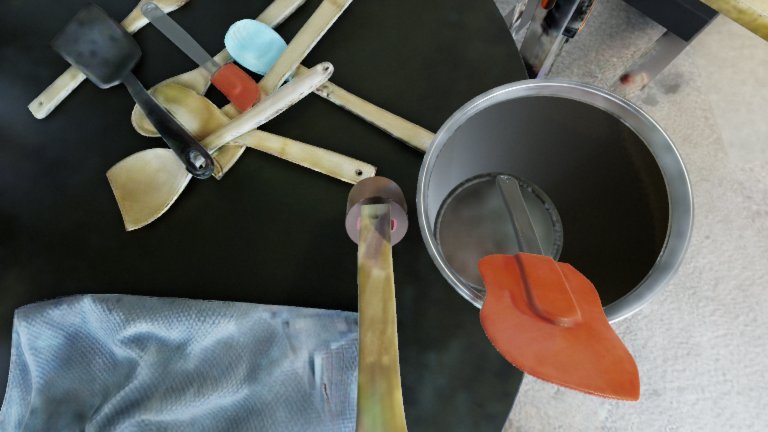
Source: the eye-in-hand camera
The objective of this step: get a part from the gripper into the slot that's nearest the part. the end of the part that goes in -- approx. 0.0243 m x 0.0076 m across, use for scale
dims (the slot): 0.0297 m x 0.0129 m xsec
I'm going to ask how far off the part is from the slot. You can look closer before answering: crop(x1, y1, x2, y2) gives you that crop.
crop(300, 160, 440, 300)
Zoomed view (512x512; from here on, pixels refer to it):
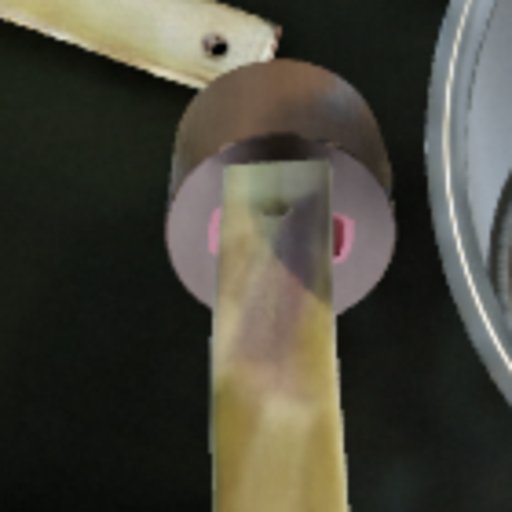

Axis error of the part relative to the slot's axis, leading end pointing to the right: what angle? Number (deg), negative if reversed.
0.4

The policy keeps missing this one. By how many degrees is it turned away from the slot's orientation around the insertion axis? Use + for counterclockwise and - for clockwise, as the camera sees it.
9.8°

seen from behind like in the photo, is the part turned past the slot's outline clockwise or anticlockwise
anticlockwise

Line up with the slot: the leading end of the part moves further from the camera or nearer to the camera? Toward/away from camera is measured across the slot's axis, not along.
further

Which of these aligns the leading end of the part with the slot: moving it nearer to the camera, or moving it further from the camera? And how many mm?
further, 20 mm
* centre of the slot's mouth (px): (281, 236)
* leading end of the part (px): (277, 171)
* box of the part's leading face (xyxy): [224, 156, 331, 186]
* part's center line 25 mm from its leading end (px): (278, 232)
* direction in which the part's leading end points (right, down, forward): [-0.03, -0.51, 0.86]
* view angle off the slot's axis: 32.7°
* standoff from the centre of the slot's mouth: 5 mm
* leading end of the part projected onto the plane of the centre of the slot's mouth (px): (277, 160)
